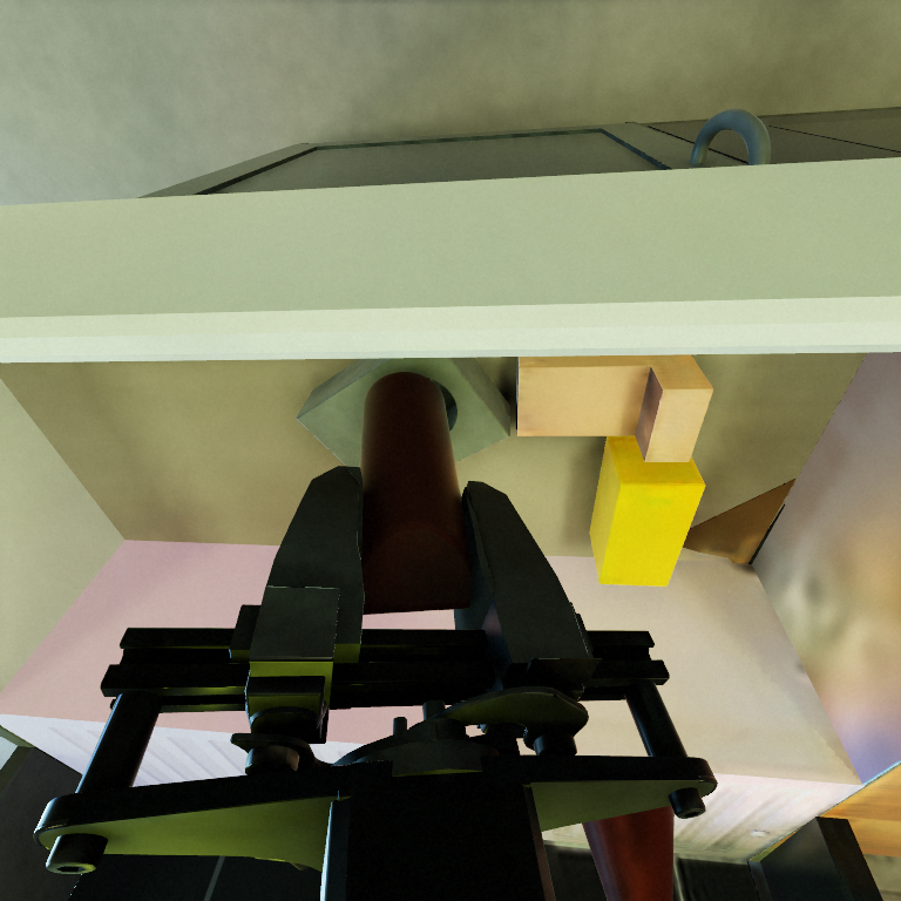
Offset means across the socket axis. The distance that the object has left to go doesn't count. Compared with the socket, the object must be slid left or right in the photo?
Right
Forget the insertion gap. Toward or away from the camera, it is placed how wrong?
Too much toward the camera
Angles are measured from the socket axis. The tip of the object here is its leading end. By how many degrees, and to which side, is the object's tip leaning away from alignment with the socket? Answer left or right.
11 degrees, left
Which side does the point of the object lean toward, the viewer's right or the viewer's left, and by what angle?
The viewer's left, 11°
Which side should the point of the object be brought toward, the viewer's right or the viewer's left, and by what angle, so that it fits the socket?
The viewer's right, 11°
